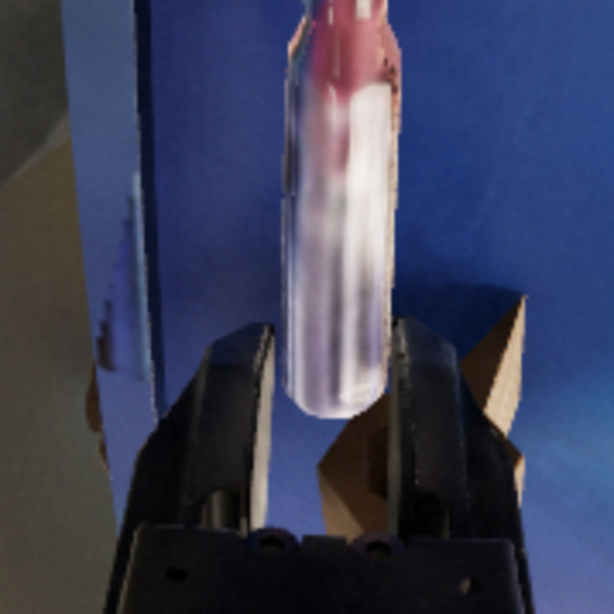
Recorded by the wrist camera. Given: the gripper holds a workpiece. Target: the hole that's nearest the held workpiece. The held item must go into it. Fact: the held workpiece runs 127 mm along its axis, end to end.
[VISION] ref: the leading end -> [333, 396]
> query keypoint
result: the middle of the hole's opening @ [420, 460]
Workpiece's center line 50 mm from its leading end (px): [341, 127]
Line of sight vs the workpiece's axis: 49 degrees
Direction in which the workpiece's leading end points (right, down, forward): [-0.05, 0.92, 0.39]
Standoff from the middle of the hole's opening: 26 mm
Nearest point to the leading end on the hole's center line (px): [417, 373]
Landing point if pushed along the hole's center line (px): [343, 482]
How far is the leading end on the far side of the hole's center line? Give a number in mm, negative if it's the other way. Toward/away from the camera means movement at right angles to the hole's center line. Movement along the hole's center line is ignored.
-4
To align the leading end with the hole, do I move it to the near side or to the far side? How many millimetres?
Far side, 4 mm
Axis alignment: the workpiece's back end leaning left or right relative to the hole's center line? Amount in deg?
Right, 5 degrees
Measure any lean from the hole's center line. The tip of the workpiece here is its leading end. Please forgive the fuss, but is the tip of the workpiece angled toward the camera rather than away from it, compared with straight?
Yes
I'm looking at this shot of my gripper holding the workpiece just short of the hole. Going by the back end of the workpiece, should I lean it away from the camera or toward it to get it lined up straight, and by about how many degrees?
Toward the camera, 12°
